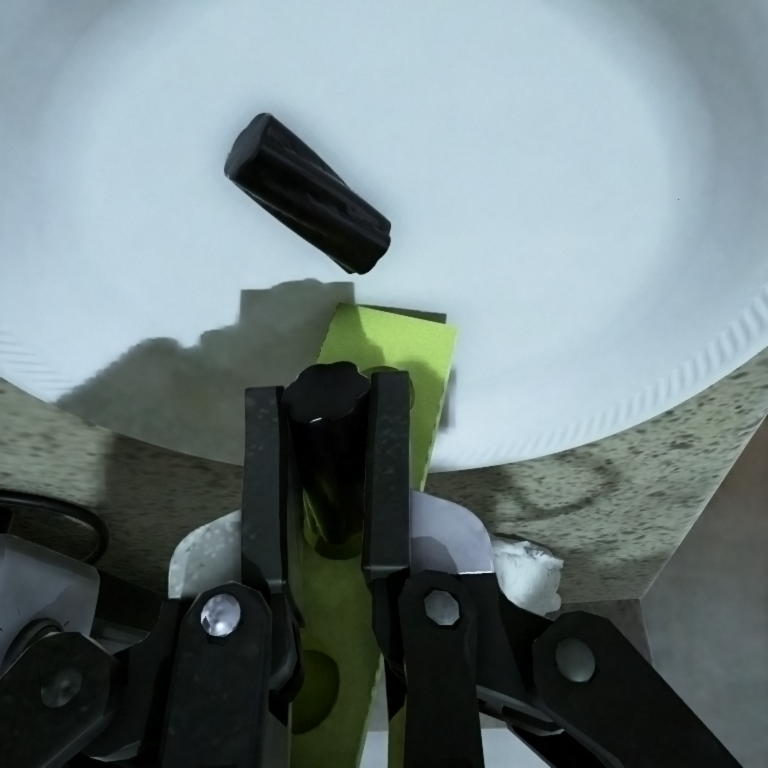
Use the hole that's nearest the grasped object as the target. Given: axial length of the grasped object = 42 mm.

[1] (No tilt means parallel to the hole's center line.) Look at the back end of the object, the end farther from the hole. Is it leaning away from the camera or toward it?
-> Away

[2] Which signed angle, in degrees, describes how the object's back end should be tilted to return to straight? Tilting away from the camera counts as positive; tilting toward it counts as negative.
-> -14°
